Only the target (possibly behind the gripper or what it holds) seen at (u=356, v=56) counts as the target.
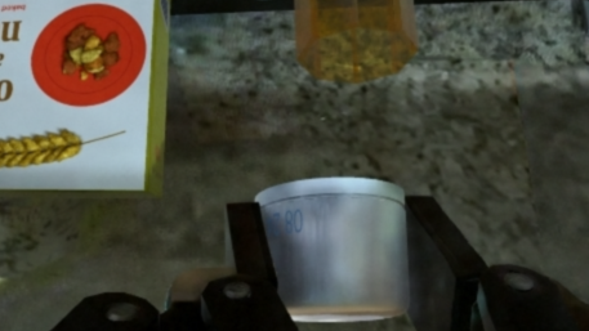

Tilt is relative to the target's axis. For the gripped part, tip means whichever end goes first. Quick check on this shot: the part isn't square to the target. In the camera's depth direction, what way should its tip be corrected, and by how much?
Away from the camera, 6°
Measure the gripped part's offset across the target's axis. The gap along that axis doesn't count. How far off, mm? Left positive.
8 mm
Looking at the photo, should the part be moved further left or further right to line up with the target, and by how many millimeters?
Further right, 8 mm
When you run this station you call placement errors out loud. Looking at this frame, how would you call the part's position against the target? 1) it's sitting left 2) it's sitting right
1
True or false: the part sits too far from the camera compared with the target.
True
